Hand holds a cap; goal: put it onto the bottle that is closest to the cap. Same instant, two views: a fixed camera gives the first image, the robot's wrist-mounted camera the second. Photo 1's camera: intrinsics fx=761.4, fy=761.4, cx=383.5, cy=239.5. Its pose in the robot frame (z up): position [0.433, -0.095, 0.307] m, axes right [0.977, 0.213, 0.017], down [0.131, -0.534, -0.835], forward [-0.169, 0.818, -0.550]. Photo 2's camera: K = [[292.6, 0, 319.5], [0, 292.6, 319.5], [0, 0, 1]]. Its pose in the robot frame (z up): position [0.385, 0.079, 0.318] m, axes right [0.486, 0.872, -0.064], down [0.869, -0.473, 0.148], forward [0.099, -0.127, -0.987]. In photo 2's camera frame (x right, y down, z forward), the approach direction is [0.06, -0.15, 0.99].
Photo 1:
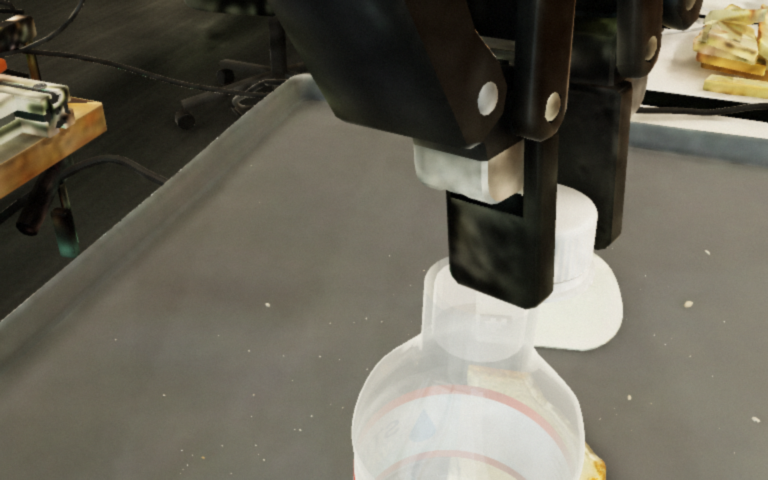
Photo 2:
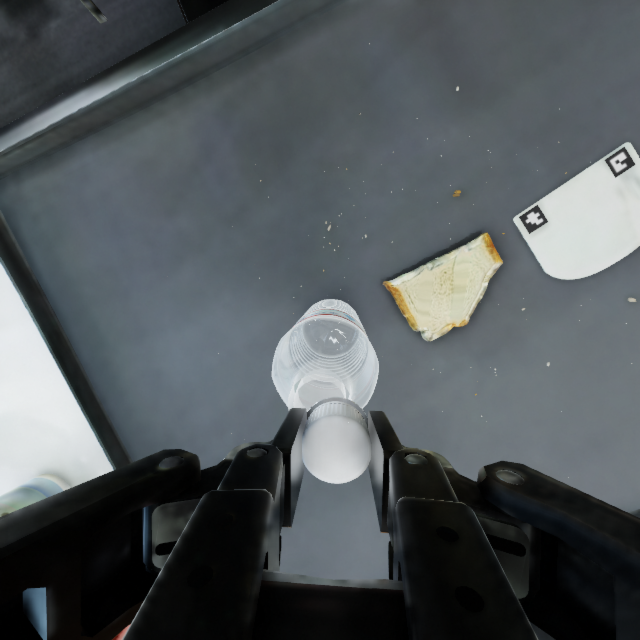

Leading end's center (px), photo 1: [532, 269]
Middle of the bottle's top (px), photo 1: [483, 285]
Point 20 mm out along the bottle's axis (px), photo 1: [491, 210]
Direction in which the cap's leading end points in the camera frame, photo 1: [0.03, 0.86, 0.51]
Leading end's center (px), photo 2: [336, 429]
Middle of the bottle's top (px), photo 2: [319, 404]
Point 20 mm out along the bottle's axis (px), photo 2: [315, 429]
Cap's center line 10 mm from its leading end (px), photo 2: [335, 441]
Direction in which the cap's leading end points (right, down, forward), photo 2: [0.06, -0.08, 0.99]
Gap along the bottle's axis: 4.7 mm
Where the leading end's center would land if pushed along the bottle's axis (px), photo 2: [336, 423]
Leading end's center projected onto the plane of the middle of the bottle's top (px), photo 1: [529, 286]

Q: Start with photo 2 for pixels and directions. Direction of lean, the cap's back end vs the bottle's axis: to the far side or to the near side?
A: Near side

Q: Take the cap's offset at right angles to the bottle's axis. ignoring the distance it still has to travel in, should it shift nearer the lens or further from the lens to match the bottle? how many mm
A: nearer the lens, 7.6 mm

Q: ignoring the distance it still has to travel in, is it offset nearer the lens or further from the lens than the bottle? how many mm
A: further from the lens, 7.6 mm

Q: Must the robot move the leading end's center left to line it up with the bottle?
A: Yes

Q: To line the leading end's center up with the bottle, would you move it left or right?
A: Left
